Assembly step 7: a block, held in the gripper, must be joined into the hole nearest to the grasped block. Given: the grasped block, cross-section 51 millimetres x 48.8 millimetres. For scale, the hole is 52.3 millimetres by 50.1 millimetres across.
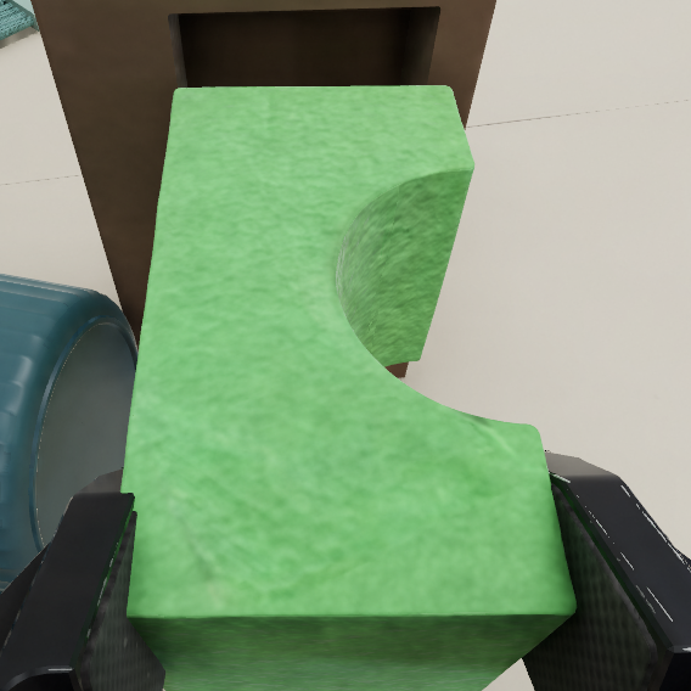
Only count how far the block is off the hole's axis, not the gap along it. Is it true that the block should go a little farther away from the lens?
No

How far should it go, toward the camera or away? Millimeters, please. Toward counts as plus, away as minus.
+3.4 mm

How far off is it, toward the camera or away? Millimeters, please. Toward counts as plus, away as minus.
-3.4 mm

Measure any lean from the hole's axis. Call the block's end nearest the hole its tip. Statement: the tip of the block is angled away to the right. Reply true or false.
true
